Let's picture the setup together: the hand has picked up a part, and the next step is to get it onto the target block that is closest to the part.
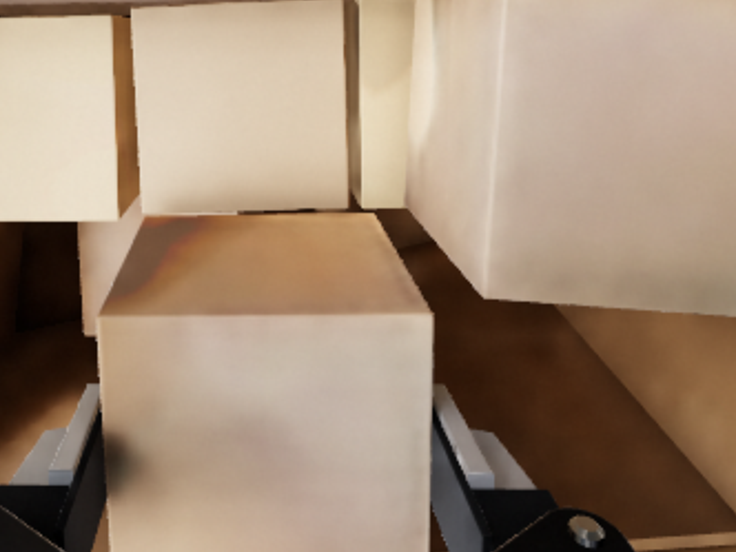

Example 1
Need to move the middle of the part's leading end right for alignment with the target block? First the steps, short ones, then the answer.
Leading end at [260, 316], target block at [159, 262]
Gap along the axis ≈ 50.4 mm
Pushed straight on, it lands at [260, 254]
Its miss has a component of 96.8 px right
Scale that way ≈ 2.87 px/mm
Offset = 96.8 / 2.87 = 33.7 mm
=> No
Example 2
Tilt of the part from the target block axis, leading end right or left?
Left
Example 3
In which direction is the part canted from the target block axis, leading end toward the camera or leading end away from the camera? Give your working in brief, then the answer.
If it were straight, the part would be seen about 24° from end-on
It's seen about 28° from end-on
Its rear end leans 28 - 24 = 4° away from the camera, so its leading end points toward the camera
=> Toward
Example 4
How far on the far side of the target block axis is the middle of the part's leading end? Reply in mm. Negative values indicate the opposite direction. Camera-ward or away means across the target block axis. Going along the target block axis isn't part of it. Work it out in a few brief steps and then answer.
Leading end at [260, 316], target block at [159, 262]
Gap along the axis ≈ 50.4 mm
Pushed straight on, it lands at [260, 254]
Its miss has a component of 32.5 px toward the camera
Scale that way ≈ 2.78 px/mm
Offset = 32.5 / 2.78 = 11.7 mm
=> -11.7
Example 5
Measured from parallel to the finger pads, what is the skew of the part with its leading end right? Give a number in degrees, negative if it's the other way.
0
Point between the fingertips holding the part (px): [263, 411]
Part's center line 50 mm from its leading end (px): [265, 443]
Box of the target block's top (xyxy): [73, 184, 244, 338]
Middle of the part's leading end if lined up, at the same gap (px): [130, 326]
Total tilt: 4°
